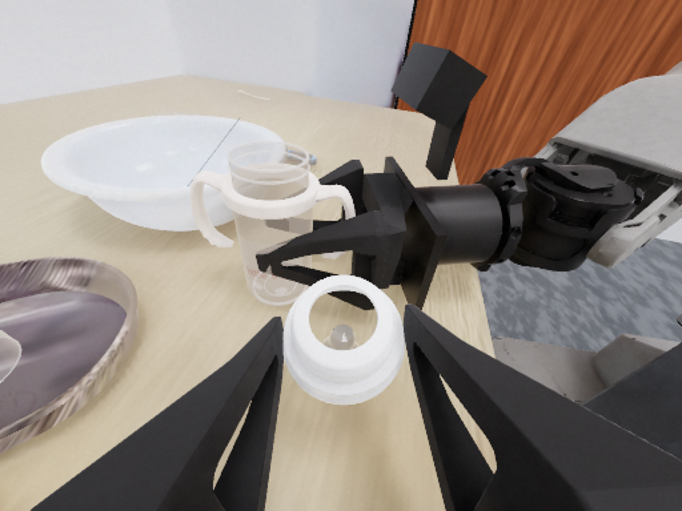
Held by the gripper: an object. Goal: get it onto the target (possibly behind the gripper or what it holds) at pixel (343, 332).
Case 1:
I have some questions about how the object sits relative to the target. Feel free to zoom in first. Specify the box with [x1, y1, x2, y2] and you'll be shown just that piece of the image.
[210, 280, 390, 460]
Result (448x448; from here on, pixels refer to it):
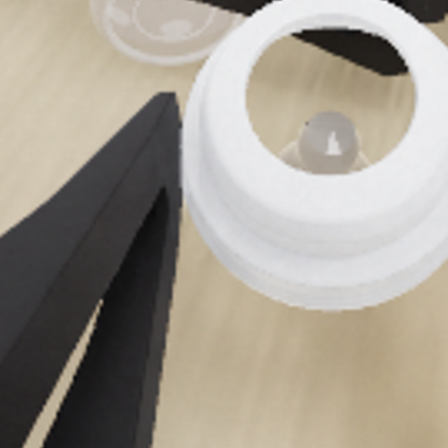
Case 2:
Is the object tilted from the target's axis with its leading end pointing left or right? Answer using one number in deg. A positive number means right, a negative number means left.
4
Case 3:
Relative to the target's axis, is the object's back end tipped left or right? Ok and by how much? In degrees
4 degrees left
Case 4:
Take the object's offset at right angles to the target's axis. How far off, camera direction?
7.2 mm too close to the camera.
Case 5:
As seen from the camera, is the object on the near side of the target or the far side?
near
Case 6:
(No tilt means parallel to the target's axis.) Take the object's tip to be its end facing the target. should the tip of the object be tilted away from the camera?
no
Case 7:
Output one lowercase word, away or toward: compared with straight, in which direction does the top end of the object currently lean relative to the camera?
toward
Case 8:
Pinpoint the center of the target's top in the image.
(331, 130)
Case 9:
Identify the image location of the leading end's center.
(331, 144)
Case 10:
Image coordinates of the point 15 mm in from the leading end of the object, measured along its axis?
(331, 111)
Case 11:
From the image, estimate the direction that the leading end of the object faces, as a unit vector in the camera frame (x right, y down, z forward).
[0.01, 0.59, 0.81]
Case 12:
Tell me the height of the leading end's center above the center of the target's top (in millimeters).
6.6
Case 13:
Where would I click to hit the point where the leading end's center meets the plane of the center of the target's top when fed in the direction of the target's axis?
(328, 164)
